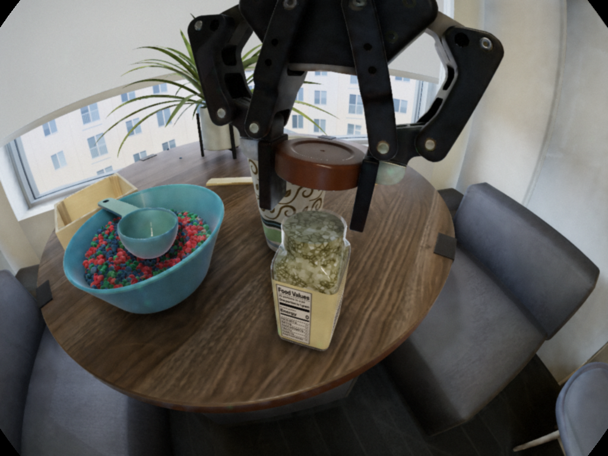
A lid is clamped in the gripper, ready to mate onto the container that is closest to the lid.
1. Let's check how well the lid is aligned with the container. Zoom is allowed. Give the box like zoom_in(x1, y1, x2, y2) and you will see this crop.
zoom_in(260, 100, 410, 250)
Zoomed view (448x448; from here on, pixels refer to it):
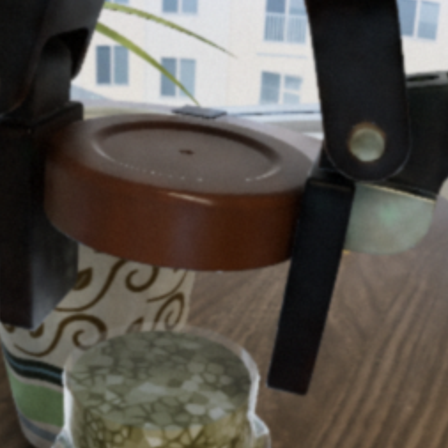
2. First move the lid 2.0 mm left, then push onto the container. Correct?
No. Swing the lid's top 5° left, pivoting on its leading end. Then make that move, and slide it straight on.
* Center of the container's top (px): [161, 369]
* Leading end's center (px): [178, 213]
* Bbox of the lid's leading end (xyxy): [43, 168, 310, 274]
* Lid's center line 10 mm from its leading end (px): [185, 157]
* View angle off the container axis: 56°
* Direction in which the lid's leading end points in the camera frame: [-0.09, 0.81, 0.58]
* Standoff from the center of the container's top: 31.1 mm
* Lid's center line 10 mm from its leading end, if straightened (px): [180, 156]
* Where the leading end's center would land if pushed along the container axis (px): [172, 367]
